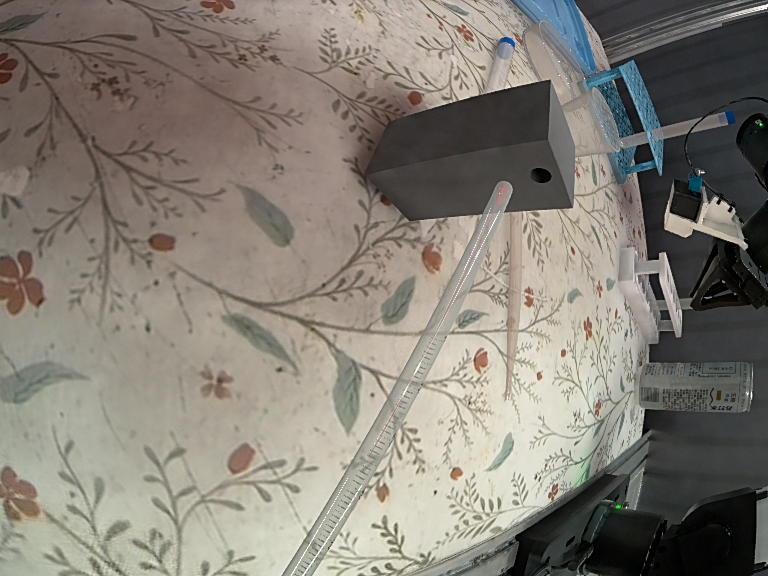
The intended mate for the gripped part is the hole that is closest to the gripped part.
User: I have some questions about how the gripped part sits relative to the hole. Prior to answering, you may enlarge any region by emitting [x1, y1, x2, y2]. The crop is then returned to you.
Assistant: [430, 120, 580, 270]
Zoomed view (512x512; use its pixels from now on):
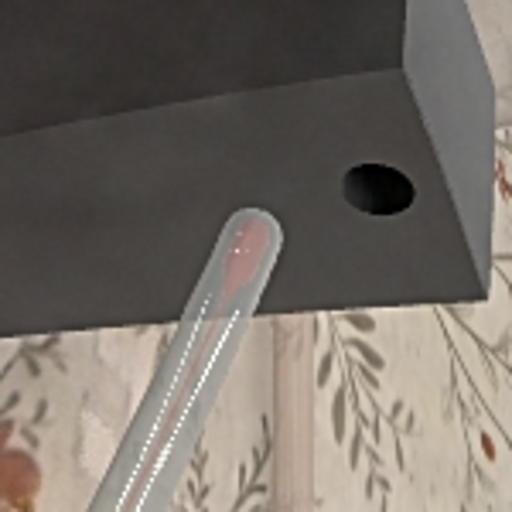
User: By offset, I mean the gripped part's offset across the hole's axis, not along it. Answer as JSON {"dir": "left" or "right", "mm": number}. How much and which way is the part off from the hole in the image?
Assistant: {"dir": "left", "mm": 10}
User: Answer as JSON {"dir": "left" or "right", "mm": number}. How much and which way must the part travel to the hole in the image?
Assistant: {"dir": "right", "mm": 10}
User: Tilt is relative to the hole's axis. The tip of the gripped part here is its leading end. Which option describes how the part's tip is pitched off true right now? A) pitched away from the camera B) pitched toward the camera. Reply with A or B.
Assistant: A
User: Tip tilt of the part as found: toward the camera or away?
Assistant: As found, the tip is tilted 10° away from the camera.
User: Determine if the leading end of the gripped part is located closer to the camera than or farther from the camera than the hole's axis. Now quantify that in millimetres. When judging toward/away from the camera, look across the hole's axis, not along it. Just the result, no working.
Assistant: farther, 3 mm
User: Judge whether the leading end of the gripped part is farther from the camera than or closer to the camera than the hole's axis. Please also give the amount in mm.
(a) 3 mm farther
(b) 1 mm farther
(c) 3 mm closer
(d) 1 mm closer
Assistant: a
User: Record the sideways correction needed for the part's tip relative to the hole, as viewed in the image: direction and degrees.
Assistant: Left, 8°
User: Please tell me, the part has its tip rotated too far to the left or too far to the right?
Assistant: Too far to the right.
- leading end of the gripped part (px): (260, 220)
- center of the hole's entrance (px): (377, 190)
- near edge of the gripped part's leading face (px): (263, 200)
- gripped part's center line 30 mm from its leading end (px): (148, 464)
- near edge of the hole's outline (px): (382, 164)
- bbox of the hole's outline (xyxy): [339, 163, 414, 215]
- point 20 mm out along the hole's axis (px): (353, 376)
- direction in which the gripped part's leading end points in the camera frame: [0.48, -0.78, 0.41]
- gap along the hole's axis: 3 mm
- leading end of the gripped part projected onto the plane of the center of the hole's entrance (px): (265, 192)
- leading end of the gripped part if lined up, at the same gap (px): (374, 218)
